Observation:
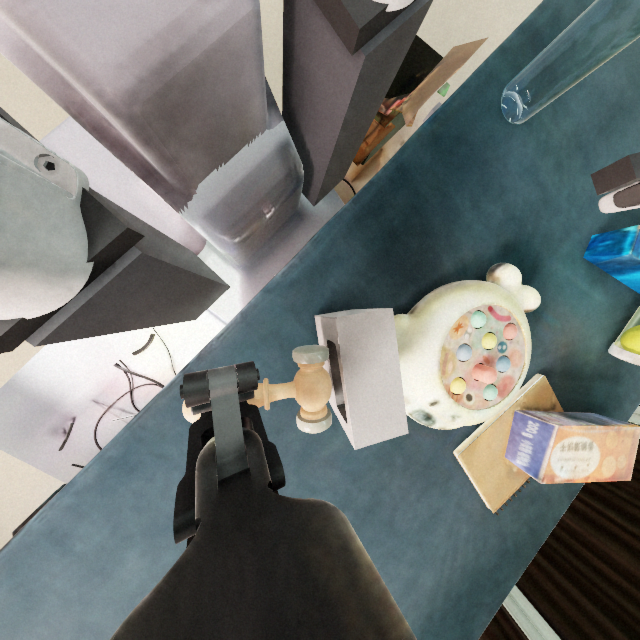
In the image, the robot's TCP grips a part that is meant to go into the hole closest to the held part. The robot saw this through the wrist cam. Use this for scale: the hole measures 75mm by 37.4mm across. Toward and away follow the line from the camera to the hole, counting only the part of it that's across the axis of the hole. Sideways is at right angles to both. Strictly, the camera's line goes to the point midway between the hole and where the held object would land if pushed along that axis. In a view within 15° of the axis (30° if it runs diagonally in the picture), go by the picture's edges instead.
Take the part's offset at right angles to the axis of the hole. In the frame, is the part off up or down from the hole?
down
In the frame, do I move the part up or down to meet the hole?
up
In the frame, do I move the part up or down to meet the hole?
up
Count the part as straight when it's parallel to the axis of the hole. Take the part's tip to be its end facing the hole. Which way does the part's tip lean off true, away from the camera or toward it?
Away
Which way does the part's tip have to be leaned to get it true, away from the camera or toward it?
Toward
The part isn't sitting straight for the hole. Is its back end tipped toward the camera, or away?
Toward
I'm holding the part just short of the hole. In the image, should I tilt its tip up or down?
Up
